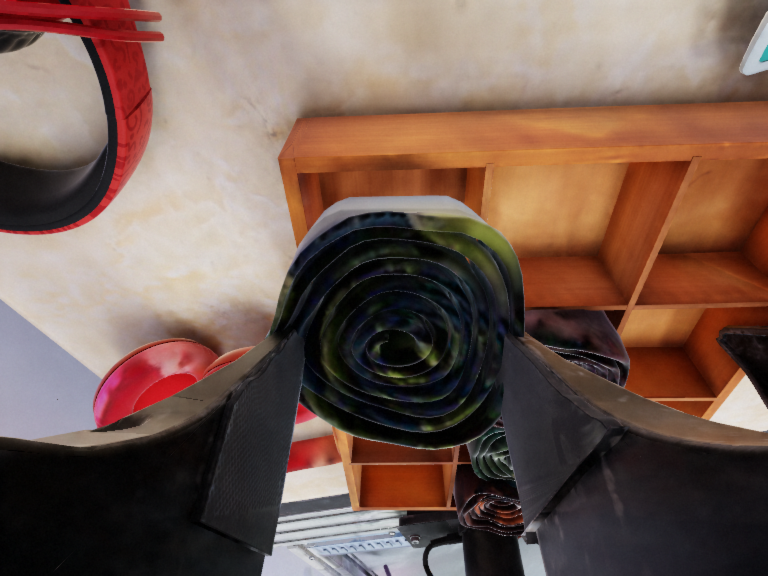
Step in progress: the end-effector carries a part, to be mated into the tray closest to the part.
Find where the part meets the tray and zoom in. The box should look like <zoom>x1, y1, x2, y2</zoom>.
<zoom>150, 40, 610, 500</zoom>
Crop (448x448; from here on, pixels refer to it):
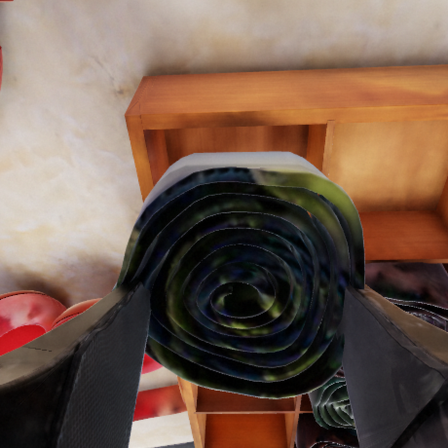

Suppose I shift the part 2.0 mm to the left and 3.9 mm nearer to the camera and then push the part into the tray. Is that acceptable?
No. Tilt the part's rear end 20° further from the camera, pivoting on its leading end. Then make that move, and guide it straight in.

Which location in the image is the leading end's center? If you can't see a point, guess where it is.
[241, 236]

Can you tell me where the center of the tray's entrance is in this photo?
[237, 203]

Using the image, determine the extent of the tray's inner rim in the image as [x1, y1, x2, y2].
[142, 123, 327, 264]

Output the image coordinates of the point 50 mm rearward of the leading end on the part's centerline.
[239, 283]

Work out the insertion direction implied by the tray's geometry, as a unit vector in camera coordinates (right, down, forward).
[0.02, -0.65, 0.76]

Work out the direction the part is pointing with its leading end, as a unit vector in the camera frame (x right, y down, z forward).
[0.04, -0.34, 0.94]

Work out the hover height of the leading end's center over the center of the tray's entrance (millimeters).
21.2 mm

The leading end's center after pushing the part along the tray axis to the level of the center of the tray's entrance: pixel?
[241, 209]
